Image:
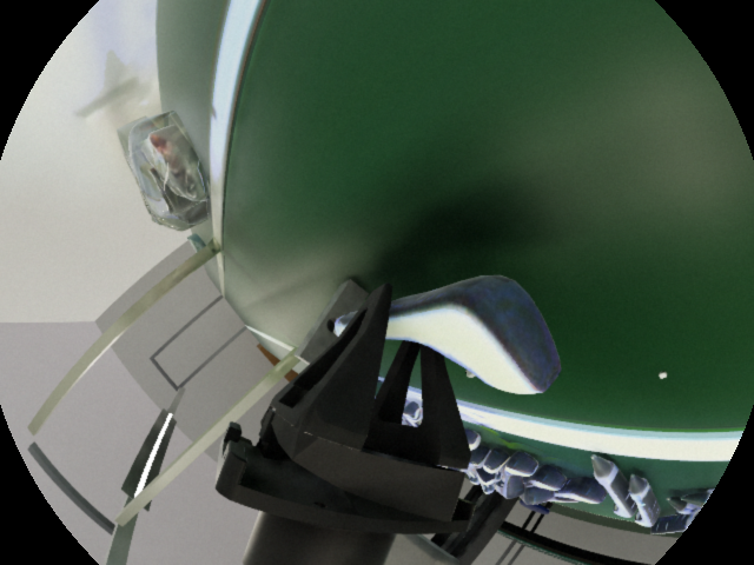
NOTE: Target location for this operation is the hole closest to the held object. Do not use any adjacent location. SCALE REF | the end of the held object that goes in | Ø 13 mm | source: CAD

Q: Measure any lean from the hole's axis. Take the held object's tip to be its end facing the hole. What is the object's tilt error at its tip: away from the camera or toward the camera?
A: The tip is off by 2° away from the camera.

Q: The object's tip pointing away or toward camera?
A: away

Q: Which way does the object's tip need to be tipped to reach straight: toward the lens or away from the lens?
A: Toward the lens, by 2°.

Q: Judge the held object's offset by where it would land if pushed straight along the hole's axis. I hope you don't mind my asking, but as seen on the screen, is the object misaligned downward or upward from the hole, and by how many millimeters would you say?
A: Downward, 5.2 mm

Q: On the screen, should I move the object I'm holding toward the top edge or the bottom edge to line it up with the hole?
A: top

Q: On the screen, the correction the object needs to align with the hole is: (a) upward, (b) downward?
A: (a) upward

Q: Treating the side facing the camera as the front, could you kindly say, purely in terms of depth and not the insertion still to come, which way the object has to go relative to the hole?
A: Toward the back
